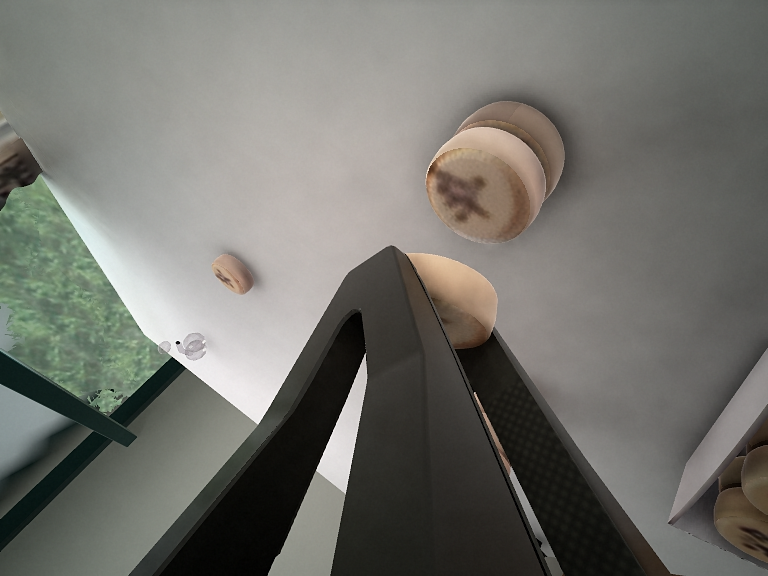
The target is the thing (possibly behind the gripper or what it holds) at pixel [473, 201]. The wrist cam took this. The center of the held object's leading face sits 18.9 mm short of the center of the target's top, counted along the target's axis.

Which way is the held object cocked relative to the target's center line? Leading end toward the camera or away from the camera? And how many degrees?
6° toward

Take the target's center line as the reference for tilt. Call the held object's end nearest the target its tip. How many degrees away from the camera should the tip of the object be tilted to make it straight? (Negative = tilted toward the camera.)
6°

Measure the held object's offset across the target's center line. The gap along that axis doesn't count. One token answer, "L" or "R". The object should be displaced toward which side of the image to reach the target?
L

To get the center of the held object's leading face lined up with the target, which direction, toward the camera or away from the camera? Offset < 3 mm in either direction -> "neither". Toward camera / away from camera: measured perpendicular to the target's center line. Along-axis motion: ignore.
toward

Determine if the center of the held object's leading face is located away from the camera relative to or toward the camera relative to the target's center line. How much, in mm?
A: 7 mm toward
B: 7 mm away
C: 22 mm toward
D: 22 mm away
B

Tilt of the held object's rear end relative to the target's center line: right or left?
right
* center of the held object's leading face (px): (437, 284)
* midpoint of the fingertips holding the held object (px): (421, 299)
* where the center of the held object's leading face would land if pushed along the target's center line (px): (475, 231)
